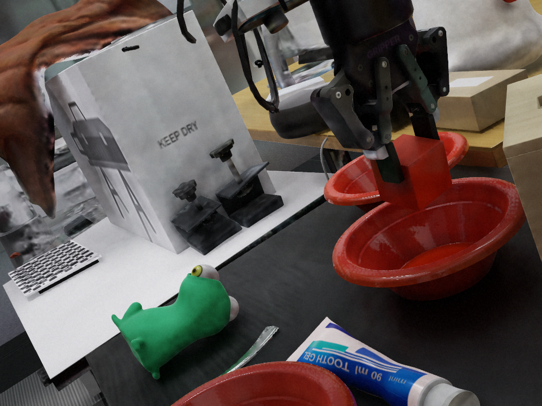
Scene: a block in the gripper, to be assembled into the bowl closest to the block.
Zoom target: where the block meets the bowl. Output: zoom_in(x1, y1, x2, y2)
zoom_in(212, 50, 542, 380)
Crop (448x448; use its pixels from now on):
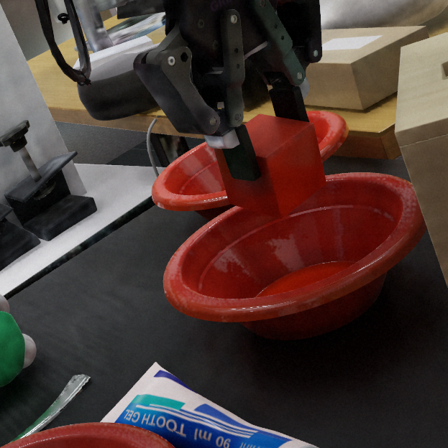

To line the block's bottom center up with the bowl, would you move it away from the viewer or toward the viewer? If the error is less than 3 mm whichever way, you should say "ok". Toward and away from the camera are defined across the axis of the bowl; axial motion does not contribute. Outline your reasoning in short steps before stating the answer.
Bottom at (277, 194), bowl at (287, 235)
Gap along the axis ≈ 21.9 mm
Pushed straight in, it lands at (288, 222)
Its miss has a component of 11.6 px away from the viewer
Scale that way ≈ 0.62 px/mm
Offset = 11.6 / 0.62 = 18.7 mm
Final answer: Toward

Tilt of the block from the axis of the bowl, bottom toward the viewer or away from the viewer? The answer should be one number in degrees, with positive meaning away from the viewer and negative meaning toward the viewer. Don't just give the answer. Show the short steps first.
If it were straight, the block would be seen about 68° from end-on
It's seen about 59° from end-on
Its back end leans 68 - 59 = 9° toward the viewer, so its bottom points away from the viewer
Final answer: 9

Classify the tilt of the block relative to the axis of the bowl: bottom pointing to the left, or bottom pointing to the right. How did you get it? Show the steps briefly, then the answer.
Bottom at (277, 194)
30 mm back along its center line: (267, 155)
If it were straight, that would be at (261, 154)
The difference has a component of 5.3 px to the right
At about 1.57 px/mm, that's 5.3 / 1.57 = 3.4 mm
Its back end leans asin(3.4 / 30) = 7° that way, so its bottom points to the left
Final answer: Left
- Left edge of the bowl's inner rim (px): (180, 274)
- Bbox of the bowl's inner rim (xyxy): [182, 179, 402, 299]
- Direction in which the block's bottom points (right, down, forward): [0.32, 0.83, 0.46]
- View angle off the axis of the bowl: 65 degrees
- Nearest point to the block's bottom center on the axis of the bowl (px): (275, 206)
